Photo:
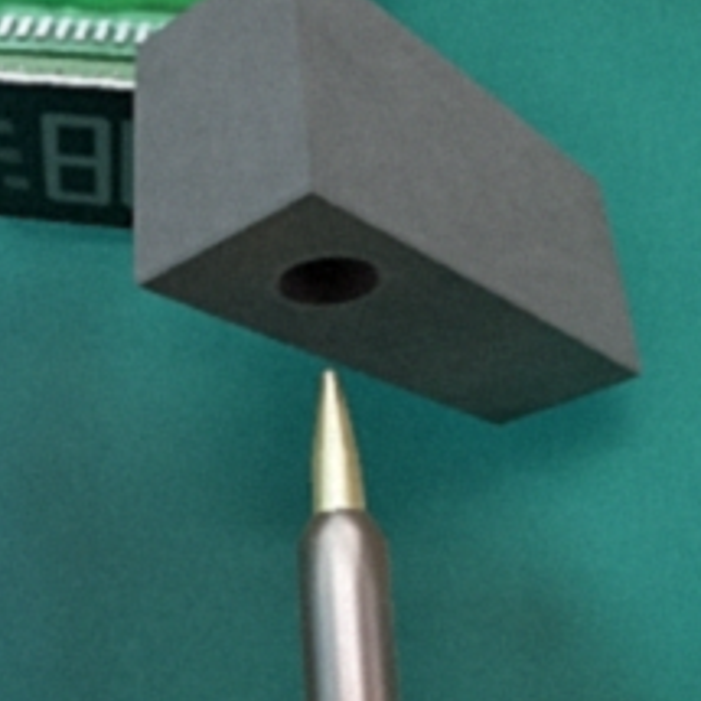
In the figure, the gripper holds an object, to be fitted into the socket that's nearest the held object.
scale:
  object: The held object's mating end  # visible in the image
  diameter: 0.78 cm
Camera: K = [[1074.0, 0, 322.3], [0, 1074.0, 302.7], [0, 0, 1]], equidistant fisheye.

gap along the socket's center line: 6.2 mm
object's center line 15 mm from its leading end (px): (340, 530)

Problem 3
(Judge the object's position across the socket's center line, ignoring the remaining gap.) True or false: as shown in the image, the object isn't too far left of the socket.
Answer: False

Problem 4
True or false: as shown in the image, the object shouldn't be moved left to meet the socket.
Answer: True
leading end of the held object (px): (328, 369)
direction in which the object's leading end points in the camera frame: [-0.06, -0.89, 0.45]
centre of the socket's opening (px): (328, 282)
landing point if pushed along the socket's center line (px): (323, 306)

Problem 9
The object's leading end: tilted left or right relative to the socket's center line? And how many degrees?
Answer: 1.2 degrees right
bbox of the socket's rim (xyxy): [276, 257, 380, 305]
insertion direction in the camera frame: [-0.08, -0.89, 0.44]
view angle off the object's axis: 66.8 degrees

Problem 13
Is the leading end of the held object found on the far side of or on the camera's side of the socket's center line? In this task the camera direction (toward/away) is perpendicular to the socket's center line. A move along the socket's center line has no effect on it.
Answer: far side

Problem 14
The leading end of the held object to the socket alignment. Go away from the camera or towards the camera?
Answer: towards
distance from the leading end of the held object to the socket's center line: 4.9 mm
